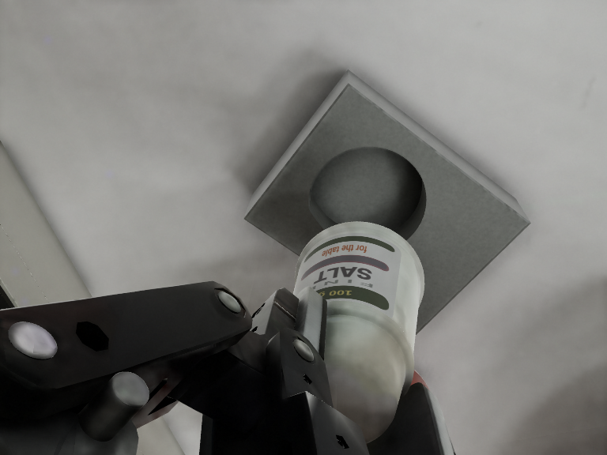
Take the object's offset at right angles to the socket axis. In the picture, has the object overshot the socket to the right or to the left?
It has overshot to the left.

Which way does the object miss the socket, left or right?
left

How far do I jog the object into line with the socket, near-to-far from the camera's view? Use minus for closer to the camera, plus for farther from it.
-14.3 mm

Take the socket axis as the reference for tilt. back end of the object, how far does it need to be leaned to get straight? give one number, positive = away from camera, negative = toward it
+2°

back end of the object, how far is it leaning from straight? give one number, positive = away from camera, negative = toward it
-2°

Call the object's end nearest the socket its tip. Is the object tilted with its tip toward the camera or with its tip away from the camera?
It's tilted 2° with its tip away from the camera.

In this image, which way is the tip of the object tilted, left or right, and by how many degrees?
Right, 5 degrees
